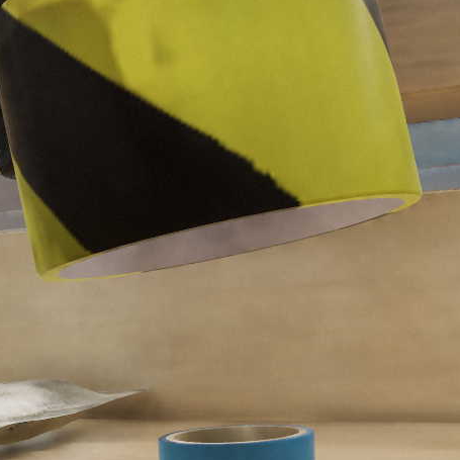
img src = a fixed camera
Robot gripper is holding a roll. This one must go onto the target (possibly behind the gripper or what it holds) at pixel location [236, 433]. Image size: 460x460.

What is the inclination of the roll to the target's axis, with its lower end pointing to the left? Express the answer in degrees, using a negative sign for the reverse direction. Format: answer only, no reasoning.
-10
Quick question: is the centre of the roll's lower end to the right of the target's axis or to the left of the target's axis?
right
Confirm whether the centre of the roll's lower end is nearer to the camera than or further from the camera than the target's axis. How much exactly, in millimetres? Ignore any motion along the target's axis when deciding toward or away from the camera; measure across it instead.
1 mm further
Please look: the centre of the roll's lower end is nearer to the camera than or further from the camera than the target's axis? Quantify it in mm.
1 mm further
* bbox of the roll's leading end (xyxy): [37, 192, 421, 282]
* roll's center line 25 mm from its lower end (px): [210, 132]
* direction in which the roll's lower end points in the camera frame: [0.22, 0.98, -0.02]
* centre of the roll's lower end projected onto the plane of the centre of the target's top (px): [241, 432]
